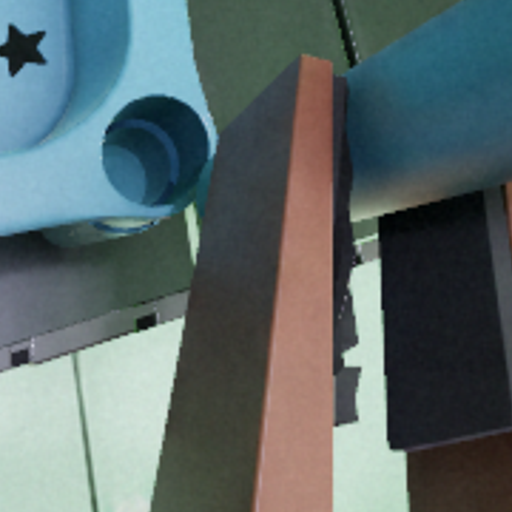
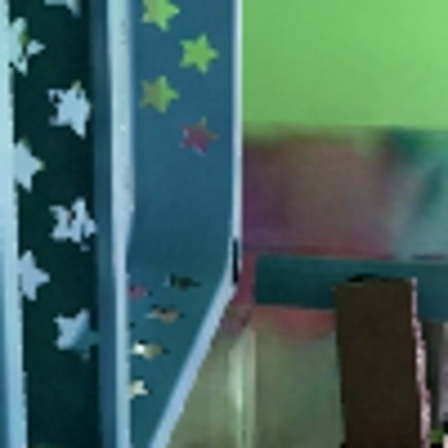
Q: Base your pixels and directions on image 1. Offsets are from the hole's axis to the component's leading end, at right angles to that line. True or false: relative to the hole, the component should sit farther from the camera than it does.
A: False

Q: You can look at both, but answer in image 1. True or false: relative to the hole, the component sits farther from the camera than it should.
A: True

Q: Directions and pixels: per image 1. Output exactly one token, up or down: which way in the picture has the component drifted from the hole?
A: down

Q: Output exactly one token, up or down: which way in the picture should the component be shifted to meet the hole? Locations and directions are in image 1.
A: up
